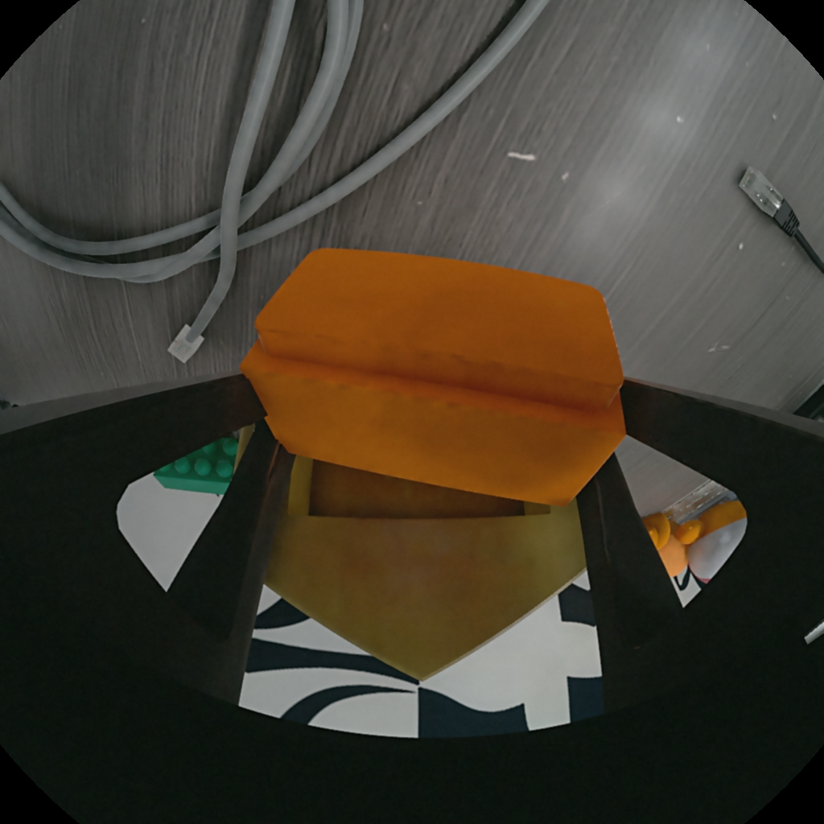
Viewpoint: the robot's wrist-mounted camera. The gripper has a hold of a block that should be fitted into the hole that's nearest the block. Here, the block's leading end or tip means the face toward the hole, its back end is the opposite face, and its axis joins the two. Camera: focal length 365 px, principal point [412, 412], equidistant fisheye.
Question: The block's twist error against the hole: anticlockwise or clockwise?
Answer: The twist error is clockwise.
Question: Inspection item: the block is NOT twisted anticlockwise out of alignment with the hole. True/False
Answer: True
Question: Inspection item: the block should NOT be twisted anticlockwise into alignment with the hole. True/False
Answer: False
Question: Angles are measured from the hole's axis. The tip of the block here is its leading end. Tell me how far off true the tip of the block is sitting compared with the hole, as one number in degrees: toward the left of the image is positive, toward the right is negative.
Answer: -3.1°
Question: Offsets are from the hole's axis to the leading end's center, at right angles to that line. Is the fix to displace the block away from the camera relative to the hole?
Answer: No
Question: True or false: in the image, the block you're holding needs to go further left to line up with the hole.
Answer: True
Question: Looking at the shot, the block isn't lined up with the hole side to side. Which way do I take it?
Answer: Left
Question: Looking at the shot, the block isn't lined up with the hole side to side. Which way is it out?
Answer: Right
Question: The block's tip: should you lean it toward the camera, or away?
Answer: away
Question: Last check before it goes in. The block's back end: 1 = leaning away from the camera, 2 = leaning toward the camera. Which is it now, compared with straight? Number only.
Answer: 1
